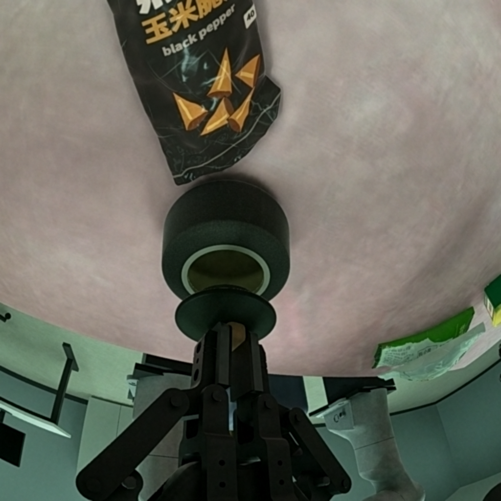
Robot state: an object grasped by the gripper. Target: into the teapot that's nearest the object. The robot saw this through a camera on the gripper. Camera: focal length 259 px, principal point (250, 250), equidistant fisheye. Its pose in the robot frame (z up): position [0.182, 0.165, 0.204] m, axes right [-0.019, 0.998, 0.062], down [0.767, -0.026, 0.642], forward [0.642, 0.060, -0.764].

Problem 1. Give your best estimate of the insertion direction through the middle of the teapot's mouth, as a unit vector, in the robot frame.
[0.00, 0.00, -1.00]
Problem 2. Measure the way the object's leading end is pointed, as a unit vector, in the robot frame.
[-0.01, 0.01, -1.00]
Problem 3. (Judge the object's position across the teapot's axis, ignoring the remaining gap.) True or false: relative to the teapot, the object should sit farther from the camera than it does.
False
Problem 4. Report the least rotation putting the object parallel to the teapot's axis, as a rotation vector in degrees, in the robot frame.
[-1, -1, 0]
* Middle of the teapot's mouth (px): (225, 279)
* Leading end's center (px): (225, 306)
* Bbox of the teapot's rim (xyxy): [187, 249, 264, 303]
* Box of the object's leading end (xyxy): [192, 283, 259, 324]
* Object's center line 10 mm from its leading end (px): (225, 319)
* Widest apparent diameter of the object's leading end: 68 px
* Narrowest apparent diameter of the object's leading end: 41 px
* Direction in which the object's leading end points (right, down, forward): [-0.05, -0.65, 0.76]
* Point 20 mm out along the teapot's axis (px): (225, 303)
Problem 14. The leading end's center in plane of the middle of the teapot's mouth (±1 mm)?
No
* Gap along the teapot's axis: 0.0181 m
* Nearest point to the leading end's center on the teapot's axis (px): (225, 301)
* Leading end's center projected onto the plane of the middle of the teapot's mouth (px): (225, 284)
